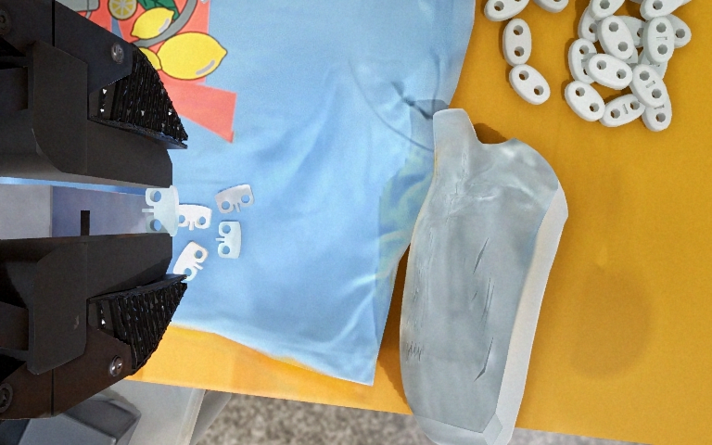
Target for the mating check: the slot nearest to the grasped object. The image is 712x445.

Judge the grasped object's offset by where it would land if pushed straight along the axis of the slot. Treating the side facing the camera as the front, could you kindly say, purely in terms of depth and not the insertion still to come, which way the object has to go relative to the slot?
Toward the back
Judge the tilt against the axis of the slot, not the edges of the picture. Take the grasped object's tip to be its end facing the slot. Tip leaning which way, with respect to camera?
Away from the camera.
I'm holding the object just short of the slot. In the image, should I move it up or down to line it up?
down
